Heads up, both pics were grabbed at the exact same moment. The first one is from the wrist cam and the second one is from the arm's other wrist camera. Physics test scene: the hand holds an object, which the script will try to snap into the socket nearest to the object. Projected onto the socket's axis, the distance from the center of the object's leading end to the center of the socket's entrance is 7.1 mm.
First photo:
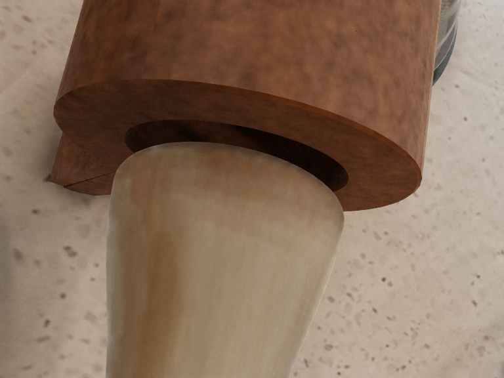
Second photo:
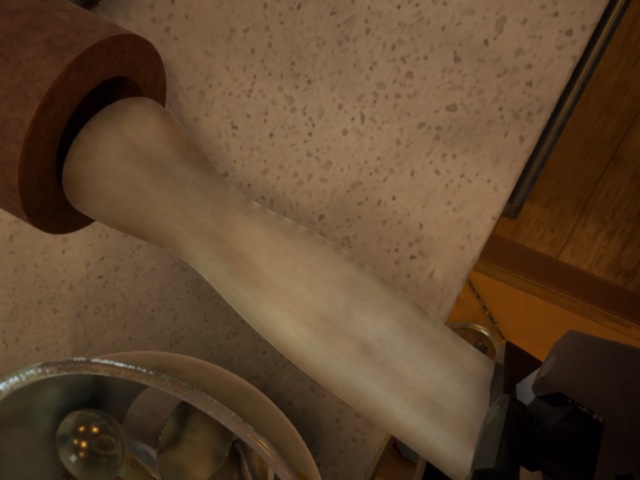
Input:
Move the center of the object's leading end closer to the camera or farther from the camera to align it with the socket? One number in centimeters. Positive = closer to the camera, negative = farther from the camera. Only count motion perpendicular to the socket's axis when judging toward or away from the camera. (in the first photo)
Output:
-0.37

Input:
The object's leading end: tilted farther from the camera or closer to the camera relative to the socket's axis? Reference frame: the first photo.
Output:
Farther

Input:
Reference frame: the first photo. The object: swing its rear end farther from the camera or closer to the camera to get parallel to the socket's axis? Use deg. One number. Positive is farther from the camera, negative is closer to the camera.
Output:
11
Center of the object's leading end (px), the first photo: (230, 192)
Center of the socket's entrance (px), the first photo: (236, 164)
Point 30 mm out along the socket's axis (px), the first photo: (208, 307)
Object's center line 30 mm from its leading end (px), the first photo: (201, 341)
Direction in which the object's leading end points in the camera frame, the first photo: [0.16, -0.89, 0.43]
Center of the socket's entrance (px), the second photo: (104, 139)
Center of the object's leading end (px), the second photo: (114, 153)
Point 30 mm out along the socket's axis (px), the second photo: (177, 177)
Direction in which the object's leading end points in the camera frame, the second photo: [-0.79, -0.56, 0.25]
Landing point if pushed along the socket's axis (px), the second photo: (96, 144)
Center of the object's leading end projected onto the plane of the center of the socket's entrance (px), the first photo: (237, 159)
